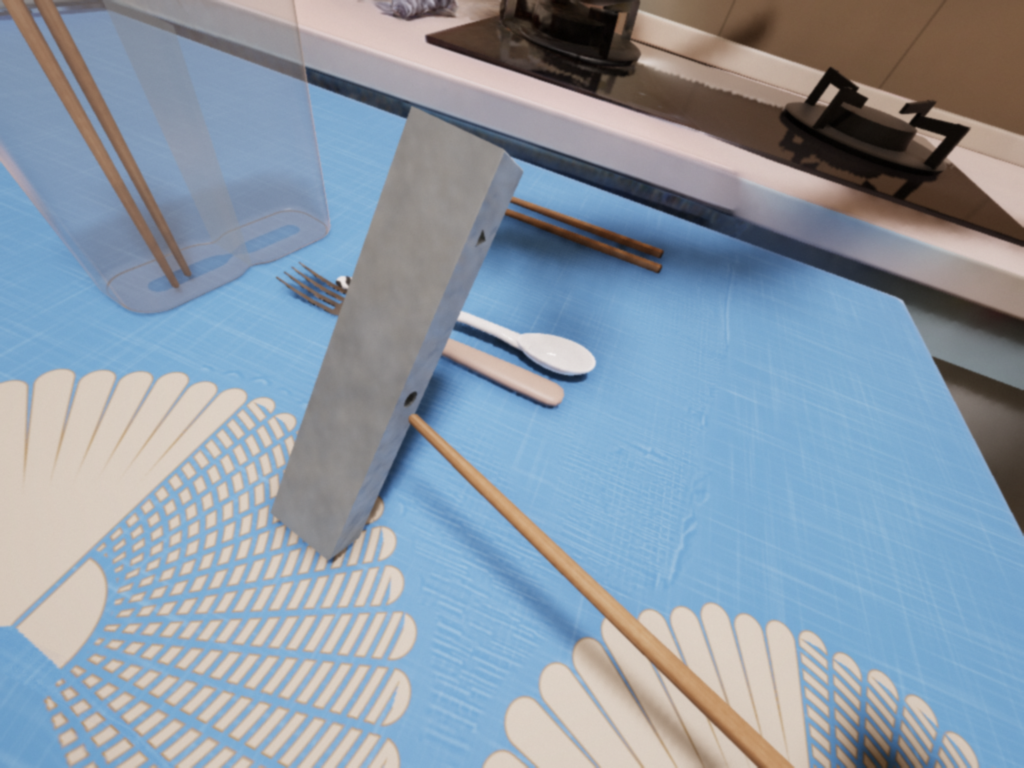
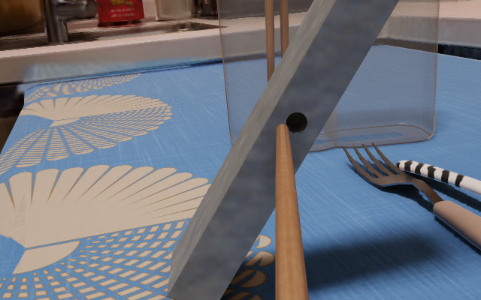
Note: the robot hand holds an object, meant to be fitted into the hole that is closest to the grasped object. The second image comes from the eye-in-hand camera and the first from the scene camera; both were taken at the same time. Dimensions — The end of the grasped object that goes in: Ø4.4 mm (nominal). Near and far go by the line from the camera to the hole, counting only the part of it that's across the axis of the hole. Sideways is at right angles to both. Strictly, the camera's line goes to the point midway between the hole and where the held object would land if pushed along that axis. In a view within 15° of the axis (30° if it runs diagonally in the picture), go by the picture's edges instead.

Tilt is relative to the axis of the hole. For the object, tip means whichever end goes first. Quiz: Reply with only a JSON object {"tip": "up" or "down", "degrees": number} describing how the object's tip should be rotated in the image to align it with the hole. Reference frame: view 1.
{"tip": "down", "degrees": 8.9}
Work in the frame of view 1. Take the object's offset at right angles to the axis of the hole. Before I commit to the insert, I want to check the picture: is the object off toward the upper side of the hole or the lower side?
It's off toward the lower side in the picture.
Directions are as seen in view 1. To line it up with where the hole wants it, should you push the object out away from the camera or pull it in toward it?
Push out
